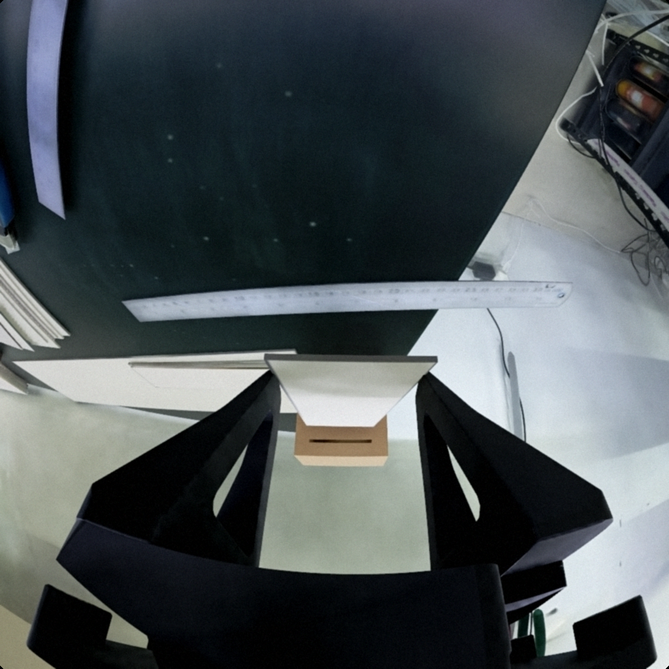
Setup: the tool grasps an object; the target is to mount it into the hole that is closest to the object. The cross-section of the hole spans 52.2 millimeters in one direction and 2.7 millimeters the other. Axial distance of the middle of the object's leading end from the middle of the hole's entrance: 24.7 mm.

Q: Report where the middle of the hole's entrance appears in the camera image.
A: (340, 441)
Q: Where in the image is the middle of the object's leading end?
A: (340, 425)
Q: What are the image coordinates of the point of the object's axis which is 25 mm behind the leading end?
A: (340, 420)
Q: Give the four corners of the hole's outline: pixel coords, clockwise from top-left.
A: (309, 439), (371, 439), (371, 442), (309, 442)
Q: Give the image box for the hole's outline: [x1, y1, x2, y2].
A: [309, 439, 371, 442]
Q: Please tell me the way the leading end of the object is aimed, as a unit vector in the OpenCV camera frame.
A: [0.00, 0.39, 0.92]
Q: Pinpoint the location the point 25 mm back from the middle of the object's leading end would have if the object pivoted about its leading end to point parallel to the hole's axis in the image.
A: (338, 415)
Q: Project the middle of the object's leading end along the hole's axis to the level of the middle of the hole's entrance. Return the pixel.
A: (341, 433)
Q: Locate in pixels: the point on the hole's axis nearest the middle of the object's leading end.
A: (338, 434)
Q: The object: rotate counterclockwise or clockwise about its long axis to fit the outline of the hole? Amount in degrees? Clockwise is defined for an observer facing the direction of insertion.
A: 0°
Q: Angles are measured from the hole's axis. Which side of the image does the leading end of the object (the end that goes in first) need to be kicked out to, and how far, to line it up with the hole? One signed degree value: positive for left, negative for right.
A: -4°
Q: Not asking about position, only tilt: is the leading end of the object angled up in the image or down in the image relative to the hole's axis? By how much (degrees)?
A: Up, 9°
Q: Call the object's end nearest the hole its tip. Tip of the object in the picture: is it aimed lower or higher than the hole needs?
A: higher
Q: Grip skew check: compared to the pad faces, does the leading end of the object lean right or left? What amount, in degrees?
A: Left, 2°
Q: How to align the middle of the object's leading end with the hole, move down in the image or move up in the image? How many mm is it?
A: Down, 7.1 mm
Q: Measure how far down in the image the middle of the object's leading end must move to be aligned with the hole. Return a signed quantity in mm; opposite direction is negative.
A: +7.1
